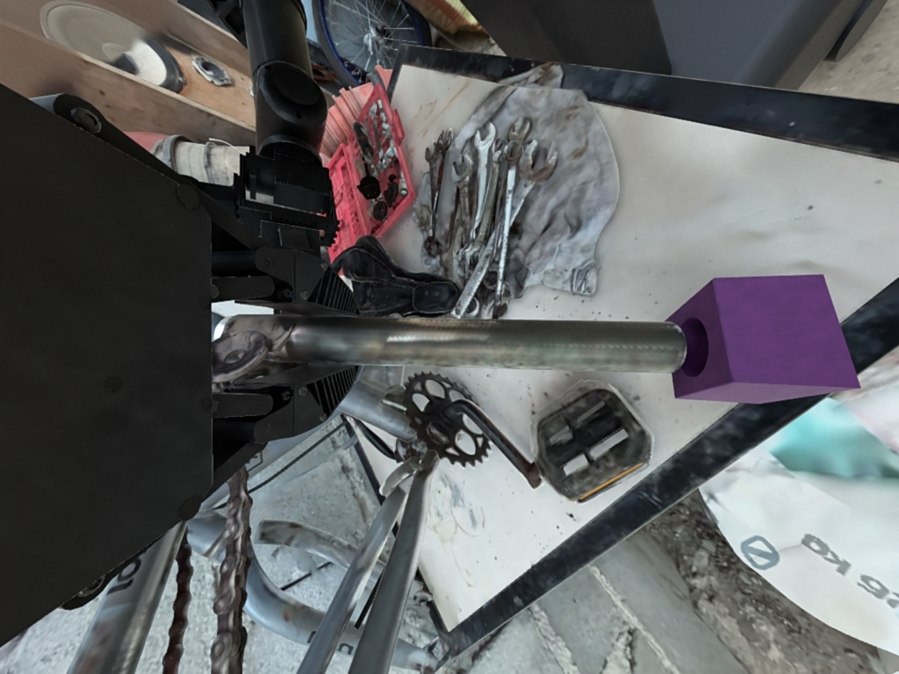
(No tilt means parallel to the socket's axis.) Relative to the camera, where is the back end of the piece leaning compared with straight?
Toward the camera
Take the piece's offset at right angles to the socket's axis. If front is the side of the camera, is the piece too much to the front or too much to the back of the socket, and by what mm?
Too much to the front, 2 mm.
